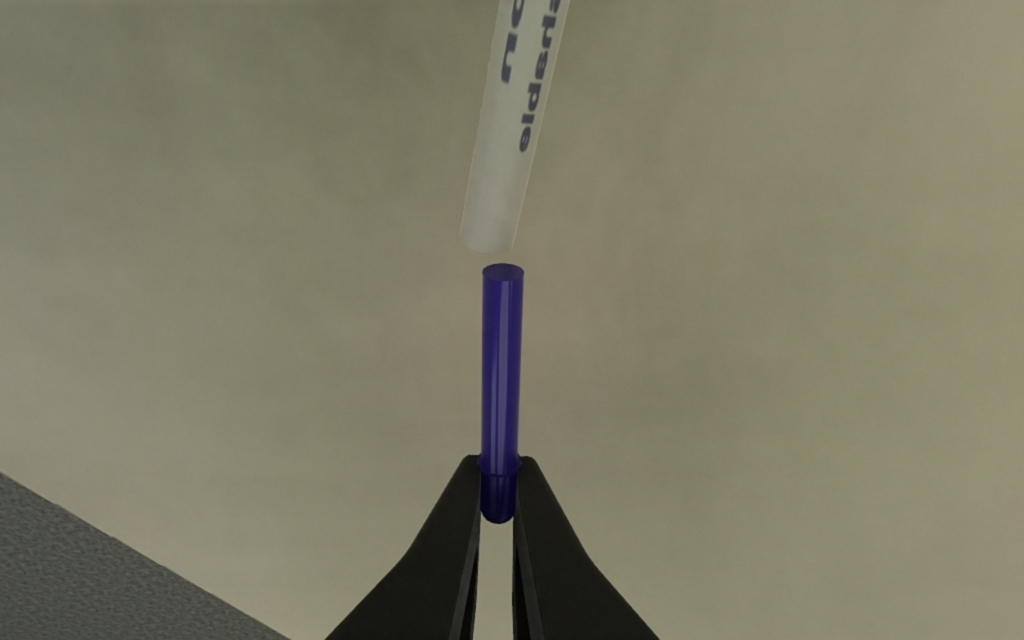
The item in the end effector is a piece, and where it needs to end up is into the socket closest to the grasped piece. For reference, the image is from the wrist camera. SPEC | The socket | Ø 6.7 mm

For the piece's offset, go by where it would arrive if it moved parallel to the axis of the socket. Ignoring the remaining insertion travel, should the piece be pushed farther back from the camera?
Yes.

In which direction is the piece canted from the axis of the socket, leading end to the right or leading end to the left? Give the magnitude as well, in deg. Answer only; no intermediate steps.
10° left

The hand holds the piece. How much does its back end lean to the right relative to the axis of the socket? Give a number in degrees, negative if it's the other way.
10

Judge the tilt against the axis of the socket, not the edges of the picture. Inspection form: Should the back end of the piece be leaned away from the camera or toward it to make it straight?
The back end should be leaned 5° away from the camera.

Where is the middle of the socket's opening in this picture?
(486, 239)

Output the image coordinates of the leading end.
(503, 272)

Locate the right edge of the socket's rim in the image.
(508, 244)

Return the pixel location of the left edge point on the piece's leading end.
(482, 270)

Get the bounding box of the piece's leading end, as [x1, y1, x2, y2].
[482, 263, 524, 281]

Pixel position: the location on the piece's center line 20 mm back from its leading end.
(500, 384)

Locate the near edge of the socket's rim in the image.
(483, 250)

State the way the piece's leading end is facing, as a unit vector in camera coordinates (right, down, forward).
[0.03, -0.86, -0.50]

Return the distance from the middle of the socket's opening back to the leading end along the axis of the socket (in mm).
1.2

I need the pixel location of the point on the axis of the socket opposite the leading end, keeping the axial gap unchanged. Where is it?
(485, 246)

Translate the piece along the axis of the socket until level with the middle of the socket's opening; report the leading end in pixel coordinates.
(504, 264)
